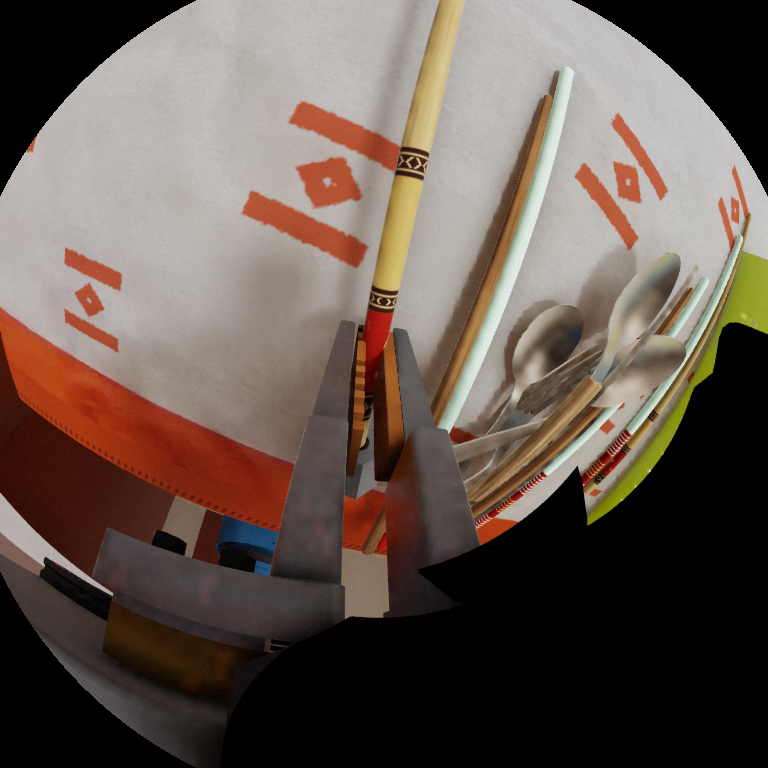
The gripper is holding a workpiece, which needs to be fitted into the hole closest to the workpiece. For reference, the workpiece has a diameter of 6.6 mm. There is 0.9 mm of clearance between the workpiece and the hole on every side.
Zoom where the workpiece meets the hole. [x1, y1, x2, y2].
[310, 400, 410, 500]
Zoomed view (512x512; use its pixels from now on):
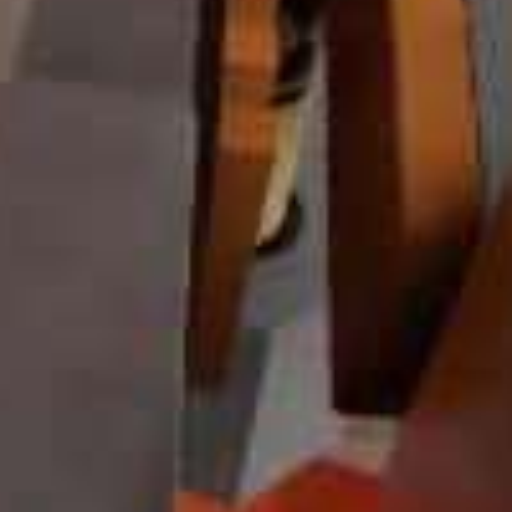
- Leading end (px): (229, 216)
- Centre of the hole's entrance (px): (241, 212)
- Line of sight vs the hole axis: 43°
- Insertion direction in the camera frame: [-0.18, 0.80, 0.57]
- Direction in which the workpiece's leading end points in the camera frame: [-0.19, 0.81, 0.56]
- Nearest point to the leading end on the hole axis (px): (245, 186)
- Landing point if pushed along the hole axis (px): (225, 241)

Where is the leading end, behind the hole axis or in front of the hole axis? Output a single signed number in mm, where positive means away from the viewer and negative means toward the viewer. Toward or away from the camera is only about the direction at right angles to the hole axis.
-2.8

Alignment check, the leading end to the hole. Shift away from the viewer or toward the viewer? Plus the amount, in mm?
2.8 mm away
